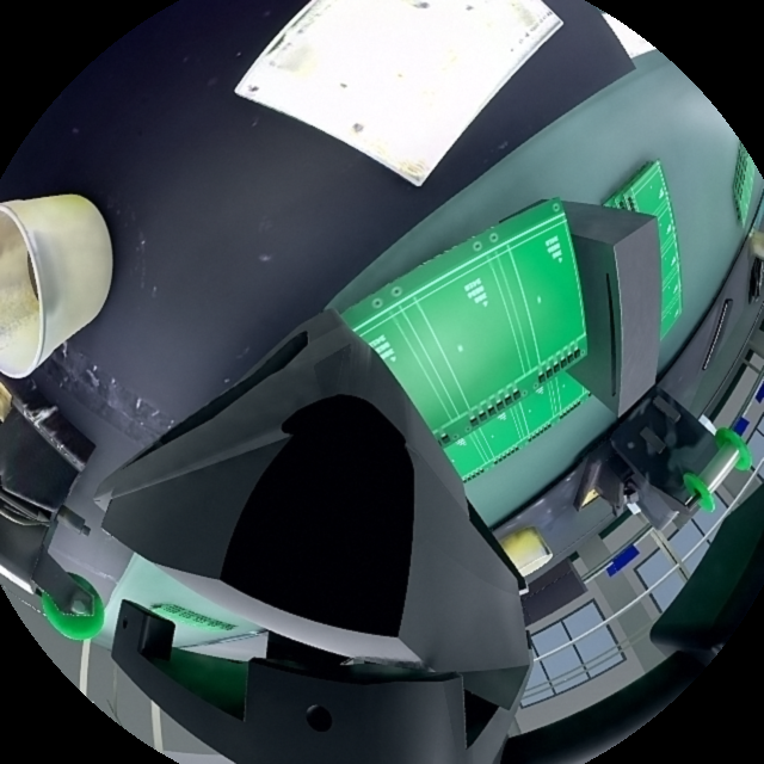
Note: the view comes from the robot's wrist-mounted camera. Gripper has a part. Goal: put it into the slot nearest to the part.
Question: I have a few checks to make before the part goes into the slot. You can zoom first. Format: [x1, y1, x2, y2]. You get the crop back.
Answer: [314, 0, 764, 450]
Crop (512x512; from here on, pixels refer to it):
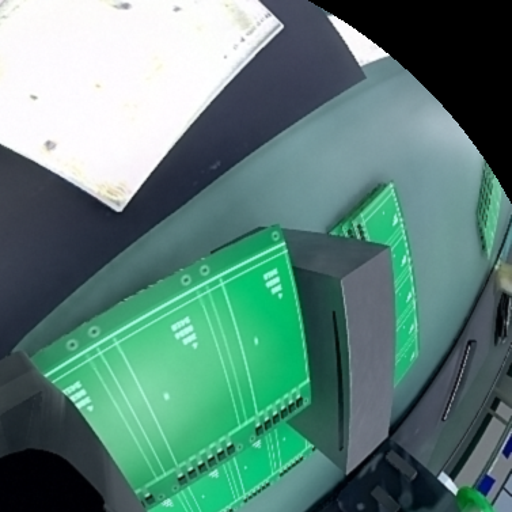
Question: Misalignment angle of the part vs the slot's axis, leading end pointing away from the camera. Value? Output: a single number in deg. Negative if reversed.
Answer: 1
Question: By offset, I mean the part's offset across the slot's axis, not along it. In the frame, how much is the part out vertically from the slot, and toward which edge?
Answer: 31 mm, toward the top edge
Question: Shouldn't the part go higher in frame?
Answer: No
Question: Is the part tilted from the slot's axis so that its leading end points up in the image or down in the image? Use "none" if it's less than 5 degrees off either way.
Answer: none
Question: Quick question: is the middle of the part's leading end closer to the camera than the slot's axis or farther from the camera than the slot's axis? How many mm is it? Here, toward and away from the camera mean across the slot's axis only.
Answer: closer, 21 mm
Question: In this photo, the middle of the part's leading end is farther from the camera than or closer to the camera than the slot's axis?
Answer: closer
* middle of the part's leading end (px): [301, 324]
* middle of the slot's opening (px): [340, 391]
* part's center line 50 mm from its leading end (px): [202, 387]
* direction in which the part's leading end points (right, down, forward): [0.85, -0.51, -0.10]
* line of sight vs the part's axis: 54 degrees
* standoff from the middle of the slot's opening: 11 mm
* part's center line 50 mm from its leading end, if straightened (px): [203, 391]
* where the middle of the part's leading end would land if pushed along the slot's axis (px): [318, 312]
